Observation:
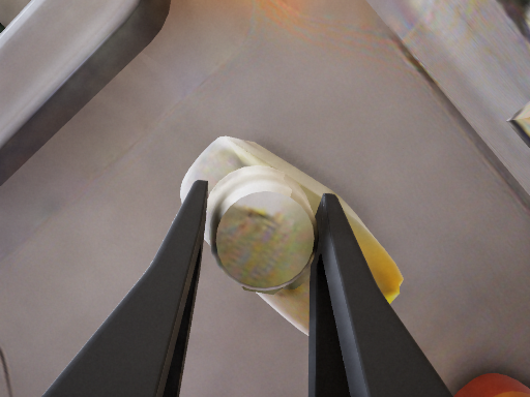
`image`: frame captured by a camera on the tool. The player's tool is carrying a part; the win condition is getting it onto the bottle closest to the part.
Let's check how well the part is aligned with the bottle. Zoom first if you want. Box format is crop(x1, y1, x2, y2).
crop(150, 110, 400, 360)
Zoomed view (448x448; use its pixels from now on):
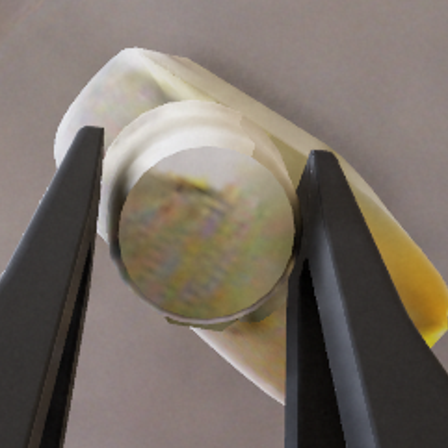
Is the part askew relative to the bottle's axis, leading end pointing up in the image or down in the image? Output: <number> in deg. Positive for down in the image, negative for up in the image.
-3.9
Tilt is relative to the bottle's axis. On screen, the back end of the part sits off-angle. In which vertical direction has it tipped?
Down
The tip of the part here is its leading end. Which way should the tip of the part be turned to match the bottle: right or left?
Right
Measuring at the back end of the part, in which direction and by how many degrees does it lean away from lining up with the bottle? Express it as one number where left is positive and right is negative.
-9.9°
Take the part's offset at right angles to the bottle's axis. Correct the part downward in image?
Yes
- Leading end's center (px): (192, 194)
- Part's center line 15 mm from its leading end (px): (200, 214)
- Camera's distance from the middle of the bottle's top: 17.1 cm
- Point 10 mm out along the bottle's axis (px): (198, 277)
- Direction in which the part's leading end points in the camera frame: [-0.09, -0.15, 0.98]
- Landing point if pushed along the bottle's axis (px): (202, 182)
